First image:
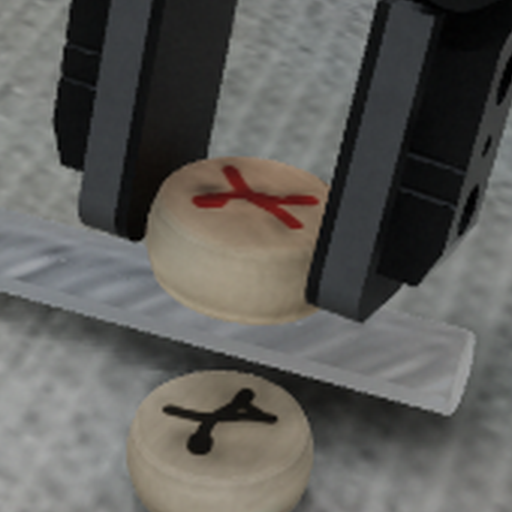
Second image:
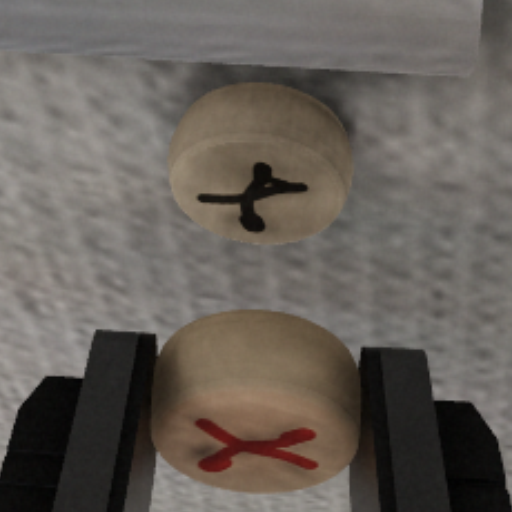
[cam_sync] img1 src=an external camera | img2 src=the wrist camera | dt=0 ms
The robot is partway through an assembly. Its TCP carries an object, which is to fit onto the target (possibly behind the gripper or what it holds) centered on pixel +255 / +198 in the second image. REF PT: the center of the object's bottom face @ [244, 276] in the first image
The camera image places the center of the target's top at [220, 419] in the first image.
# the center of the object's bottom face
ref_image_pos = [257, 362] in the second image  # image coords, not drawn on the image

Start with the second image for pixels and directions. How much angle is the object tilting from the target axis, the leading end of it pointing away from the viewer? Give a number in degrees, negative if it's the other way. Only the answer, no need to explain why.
4.9
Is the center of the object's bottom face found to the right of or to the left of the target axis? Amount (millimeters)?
2.8 mm right
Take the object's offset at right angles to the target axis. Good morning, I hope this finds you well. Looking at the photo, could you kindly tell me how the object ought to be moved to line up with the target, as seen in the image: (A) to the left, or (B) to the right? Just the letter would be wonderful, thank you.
A
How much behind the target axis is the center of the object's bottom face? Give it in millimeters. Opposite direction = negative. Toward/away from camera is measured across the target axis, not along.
0.1
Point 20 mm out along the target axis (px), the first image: [224, 298]
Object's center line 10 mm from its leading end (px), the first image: [254, 207]
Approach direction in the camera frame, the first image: [-0.03, 0.80, 0.60]
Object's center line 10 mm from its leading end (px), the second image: [253, 438]
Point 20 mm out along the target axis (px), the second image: [238, 327]
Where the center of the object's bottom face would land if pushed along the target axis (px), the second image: [276, 201]
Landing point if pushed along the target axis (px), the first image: [238, 426]
